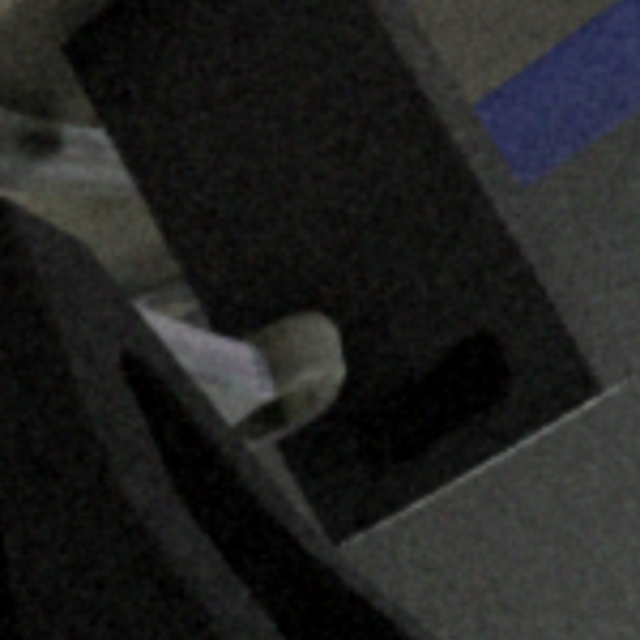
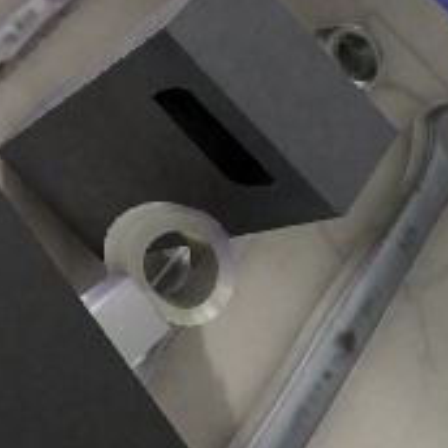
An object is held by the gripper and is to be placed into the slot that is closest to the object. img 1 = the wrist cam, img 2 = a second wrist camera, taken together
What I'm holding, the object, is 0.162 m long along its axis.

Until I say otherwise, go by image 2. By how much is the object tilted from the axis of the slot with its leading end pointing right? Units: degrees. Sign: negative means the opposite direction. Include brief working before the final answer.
Leading end at (215, 227)
20 mm back along its center line: (137, 292)
If it were straight, that would be at (158, 306)
The difference has a component of 24.8 px left
At about 5.74 px/mm, that's 24.8 / 5.74 = 4.3 mm
Its back end leans asin(4.3 / 20) = 12° that way, so its leading end points right
Answer: 12

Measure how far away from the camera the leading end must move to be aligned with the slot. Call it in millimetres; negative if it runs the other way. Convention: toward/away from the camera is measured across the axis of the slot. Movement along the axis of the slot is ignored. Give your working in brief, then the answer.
Image 2: leading end at (215, 227), slot at (211, 138)
Image 1: leading end at (291, 402), slot at (427, 401)
Let g be the gap along the axis, d the offset away from image 2's camera, and s the offset to the right in image 2
s ≈ 10.1 mm
In image 2 it looks 12.8 mm out along the axis: 0.82 g + 0.58 d - 0.03 s = 12.8
In image 1 it looks -5.2 mm across the axis (down is positive): -0.82 d + 0.57 s = -5.2
Solving: g = 6.5 mm, d = 13.4 mm
Answer: -13.4

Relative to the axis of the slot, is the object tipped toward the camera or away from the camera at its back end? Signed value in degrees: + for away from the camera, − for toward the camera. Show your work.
If it were straight, the object would be seen about 60° from end-on
It's seen about 67° from end-on
Its back end leans 67 - 60 = 7° away from the camera, so its leading end points toward the camera
Answer: 7

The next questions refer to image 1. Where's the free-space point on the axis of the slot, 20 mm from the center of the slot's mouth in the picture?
(373, 418)

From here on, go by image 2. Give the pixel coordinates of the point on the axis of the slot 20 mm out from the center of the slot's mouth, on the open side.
(149, 216)

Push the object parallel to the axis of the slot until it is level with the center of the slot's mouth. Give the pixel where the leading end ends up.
(233, 202)

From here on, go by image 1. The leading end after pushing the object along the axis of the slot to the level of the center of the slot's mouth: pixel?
(311, 398)
